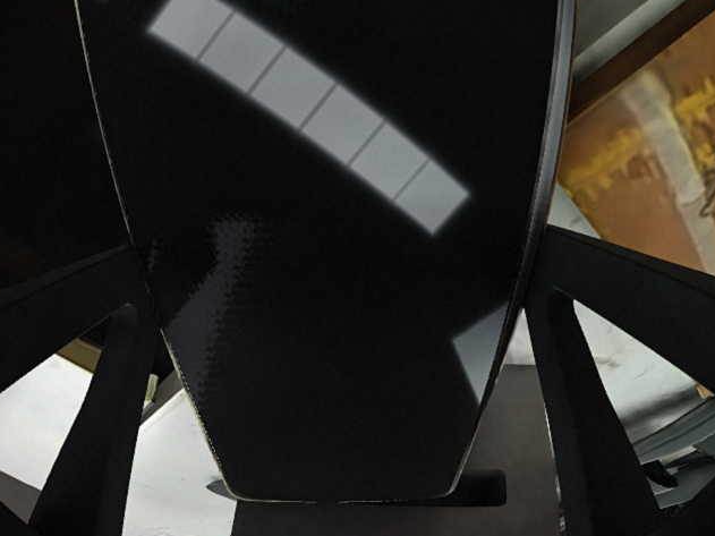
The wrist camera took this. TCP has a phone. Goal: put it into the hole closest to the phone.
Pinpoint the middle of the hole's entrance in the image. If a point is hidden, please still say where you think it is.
(399, 486)
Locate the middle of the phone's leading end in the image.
(342, 488)
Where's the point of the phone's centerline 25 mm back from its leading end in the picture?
(341, 451)
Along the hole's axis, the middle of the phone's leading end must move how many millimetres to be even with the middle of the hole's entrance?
1.0 mm
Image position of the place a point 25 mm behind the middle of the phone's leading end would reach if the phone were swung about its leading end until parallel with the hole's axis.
(342, 463)
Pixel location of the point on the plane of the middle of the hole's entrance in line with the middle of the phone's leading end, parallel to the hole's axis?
(342, 489)
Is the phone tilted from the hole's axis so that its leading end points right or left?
Right
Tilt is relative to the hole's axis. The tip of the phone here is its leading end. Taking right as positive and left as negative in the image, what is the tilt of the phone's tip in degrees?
2°
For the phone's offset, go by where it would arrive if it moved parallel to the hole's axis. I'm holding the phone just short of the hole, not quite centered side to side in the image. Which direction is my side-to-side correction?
Rightward.
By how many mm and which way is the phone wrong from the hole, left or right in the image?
18.9 mm left
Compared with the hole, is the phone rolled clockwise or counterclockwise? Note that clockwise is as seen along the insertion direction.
Counterclockwise
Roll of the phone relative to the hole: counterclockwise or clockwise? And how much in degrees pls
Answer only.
Counterclockwise, 5°
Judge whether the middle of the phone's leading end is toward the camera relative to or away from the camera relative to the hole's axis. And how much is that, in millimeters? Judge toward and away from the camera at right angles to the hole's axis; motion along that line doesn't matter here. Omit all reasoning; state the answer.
Toward, 4.4 mm
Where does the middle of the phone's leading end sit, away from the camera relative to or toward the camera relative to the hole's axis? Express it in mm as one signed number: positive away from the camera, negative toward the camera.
-4.4
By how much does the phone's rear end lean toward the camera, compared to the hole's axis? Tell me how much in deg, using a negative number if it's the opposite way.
-9
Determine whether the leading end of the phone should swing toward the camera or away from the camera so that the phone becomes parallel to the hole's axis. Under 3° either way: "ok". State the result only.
Away
